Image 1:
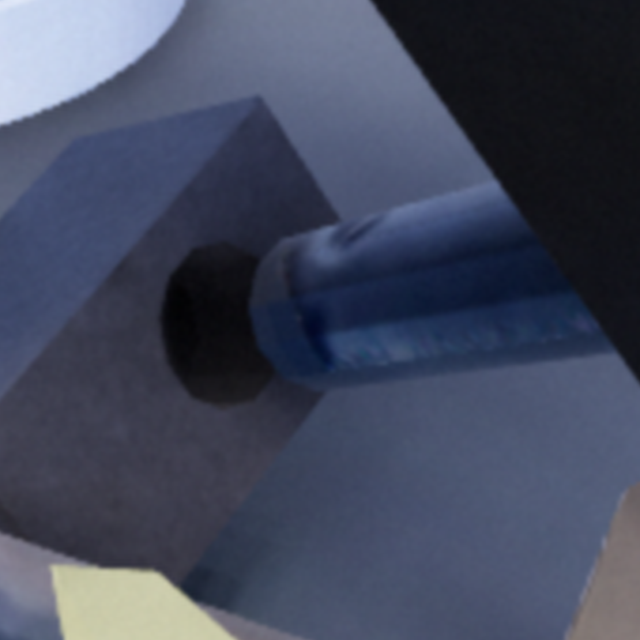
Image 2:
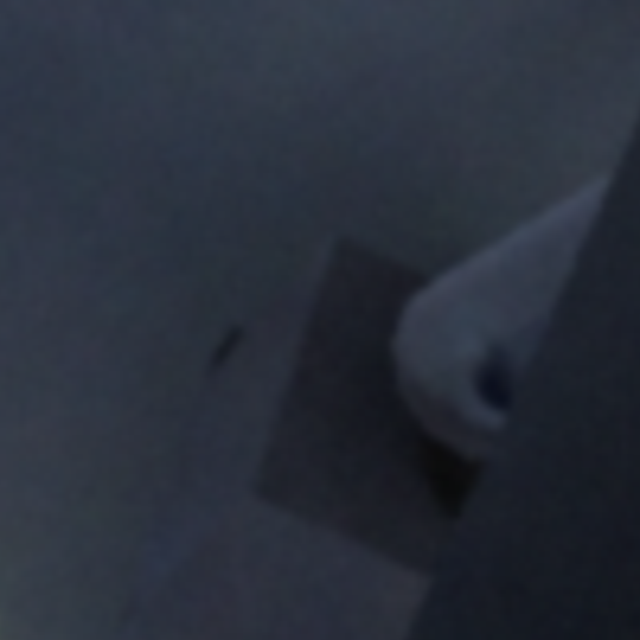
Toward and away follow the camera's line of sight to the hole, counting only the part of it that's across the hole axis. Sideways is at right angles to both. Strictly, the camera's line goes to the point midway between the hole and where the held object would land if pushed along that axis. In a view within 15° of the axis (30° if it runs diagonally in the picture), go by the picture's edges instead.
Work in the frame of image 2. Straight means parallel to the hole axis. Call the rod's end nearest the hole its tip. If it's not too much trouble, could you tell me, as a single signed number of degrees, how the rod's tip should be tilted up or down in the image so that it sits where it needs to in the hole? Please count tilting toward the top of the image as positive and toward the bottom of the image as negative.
-9.2°
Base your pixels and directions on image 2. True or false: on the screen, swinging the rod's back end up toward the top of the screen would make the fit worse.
False
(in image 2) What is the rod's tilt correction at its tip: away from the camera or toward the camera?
The tip needs 6.0° toward the camera.
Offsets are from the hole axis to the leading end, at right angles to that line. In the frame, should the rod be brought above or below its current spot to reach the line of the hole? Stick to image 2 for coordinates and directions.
Below
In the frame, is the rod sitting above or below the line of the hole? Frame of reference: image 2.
Above
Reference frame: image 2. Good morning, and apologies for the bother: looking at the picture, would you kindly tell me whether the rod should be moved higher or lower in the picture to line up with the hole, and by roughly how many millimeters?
Lower, by 7 mm
